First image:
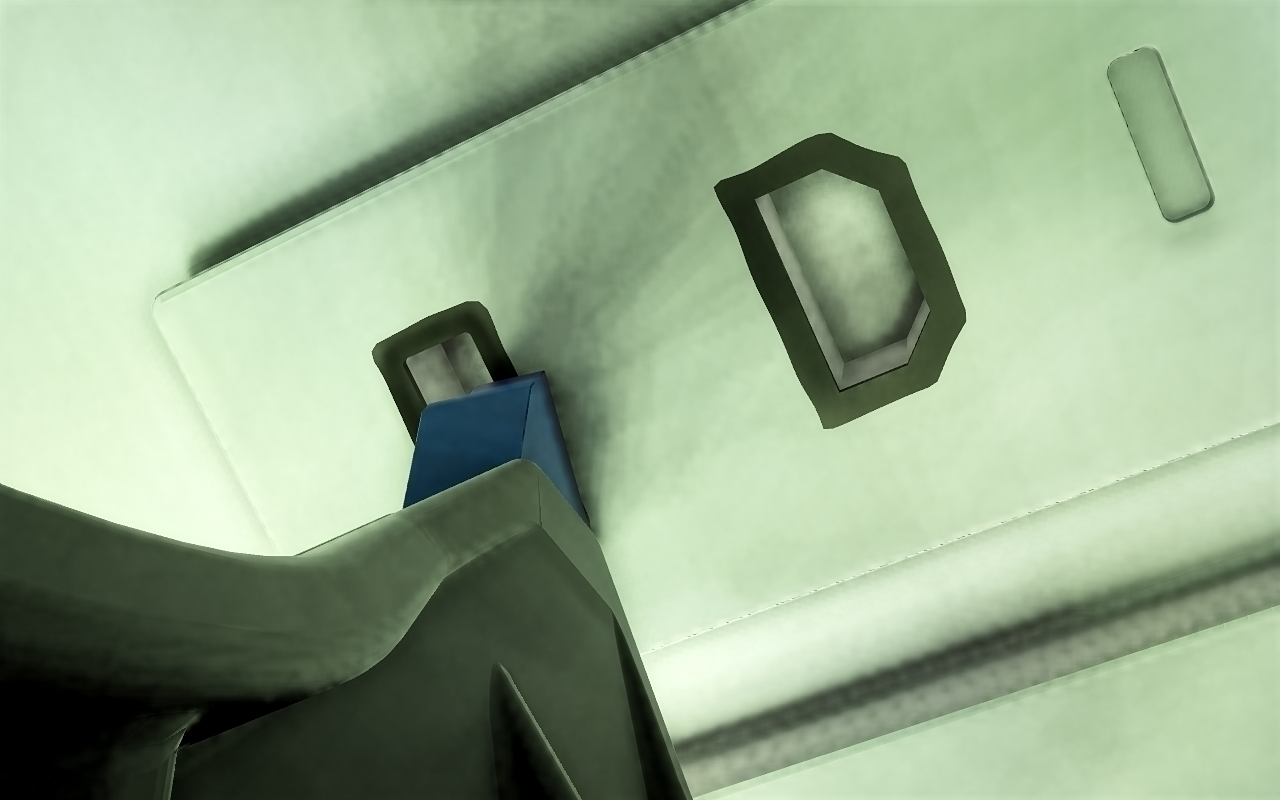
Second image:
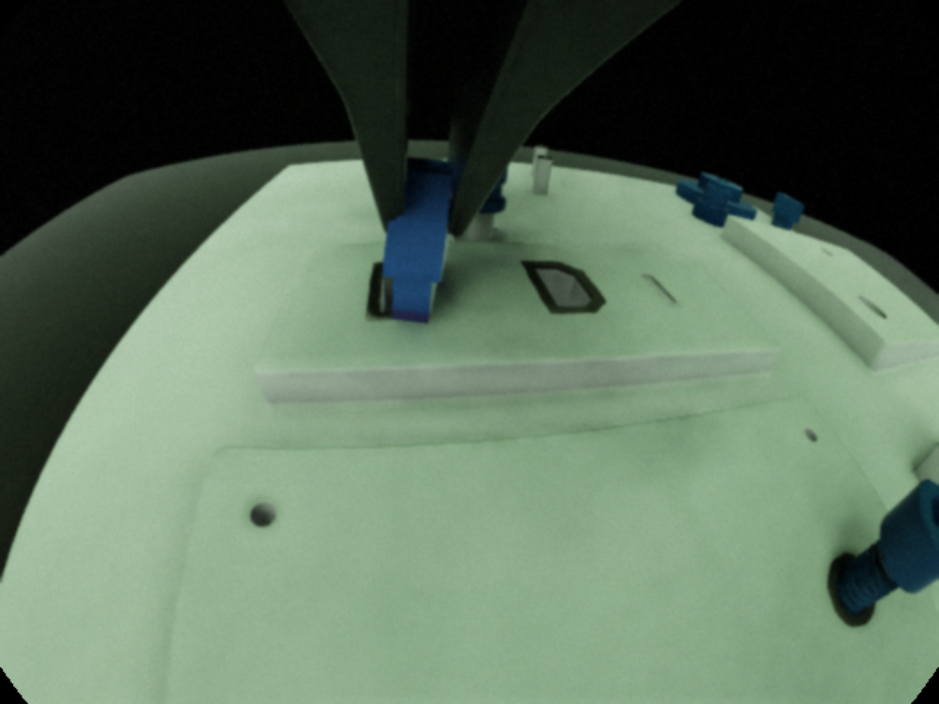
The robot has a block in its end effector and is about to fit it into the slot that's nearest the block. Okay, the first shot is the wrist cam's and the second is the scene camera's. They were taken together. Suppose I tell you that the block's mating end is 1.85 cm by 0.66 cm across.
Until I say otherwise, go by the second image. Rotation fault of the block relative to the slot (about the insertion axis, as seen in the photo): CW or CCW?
CW
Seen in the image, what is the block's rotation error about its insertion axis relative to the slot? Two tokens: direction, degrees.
clockwise 10.8
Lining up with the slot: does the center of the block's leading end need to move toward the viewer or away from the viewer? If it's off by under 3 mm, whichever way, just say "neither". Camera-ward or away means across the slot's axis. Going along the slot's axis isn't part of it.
Away
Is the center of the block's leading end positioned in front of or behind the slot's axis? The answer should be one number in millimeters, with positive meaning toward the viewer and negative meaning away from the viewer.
4.8
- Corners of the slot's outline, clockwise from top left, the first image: [400, 360], [469, 329], [560, 517], [491, 545]
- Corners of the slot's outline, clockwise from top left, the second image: [382, 266], [415, 265], [417, 311], [378, 312]
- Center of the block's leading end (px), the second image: [418, 293]
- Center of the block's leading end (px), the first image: [537, 472]
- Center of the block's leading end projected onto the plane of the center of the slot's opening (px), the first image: [540, 470]
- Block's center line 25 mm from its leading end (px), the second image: [428, 170]
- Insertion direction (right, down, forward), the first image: [0.18, -0.25, 0.95]
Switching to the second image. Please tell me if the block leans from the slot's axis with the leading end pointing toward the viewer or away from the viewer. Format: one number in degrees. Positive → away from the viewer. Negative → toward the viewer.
2.6
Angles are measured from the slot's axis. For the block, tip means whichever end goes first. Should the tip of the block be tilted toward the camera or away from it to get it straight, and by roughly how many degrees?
Toward the camera, 2.6°
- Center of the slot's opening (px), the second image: [398, 286]
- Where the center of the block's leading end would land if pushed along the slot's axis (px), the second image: [418, 297]
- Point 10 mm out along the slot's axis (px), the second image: [397, 242]
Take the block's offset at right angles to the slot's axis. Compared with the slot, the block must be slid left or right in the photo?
Left
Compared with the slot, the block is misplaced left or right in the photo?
Right
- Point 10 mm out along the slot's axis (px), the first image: [446, 471]
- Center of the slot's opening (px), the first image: [480, 439]
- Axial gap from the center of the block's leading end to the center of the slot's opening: 0.9 mm
